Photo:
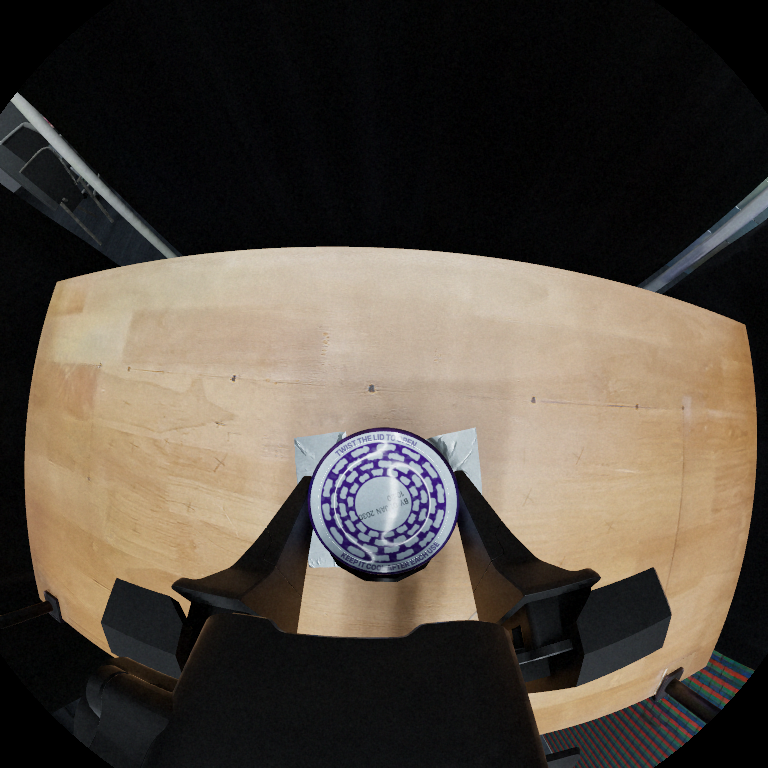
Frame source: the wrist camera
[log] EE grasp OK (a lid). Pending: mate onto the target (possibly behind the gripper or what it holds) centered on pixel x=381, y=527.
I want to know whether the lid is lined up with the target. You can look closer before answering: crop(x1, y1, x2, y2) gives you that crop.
crop(220, 360, 520, 660)
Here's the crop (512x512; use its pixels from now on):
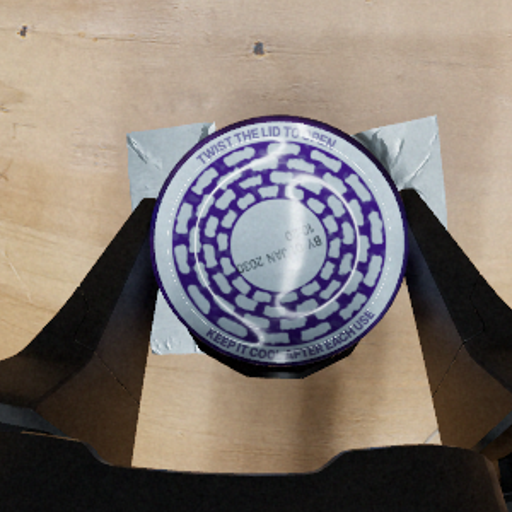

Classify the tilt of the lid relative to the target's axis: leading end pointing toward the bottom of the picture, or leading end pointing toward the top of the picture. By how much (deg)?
1° down

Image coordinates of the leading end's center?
(279, 240)

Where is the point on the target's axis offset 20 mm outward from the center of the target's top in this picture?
(272, 307)

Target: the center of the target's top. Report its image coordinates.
(275, 286)

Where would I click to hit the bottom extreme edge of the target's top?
(275, 380)

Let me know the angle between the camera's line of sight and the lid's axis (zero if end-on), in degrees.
10

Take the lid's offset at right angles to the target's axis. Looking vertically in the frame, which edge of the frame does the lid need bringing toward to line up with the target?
The bottom edge

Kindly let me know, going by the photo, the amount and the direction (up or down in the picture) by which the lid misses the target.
Up, 14.6 mm

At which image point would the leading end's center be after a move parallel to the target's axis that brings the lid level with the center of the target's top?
(280, 235)

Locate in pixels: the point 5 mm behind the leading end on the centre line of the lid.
(278, 243)

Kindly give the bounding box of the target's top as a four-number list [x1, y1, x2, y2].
[171, 183, 381, 379]

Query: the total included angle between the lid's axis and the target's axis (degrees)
1
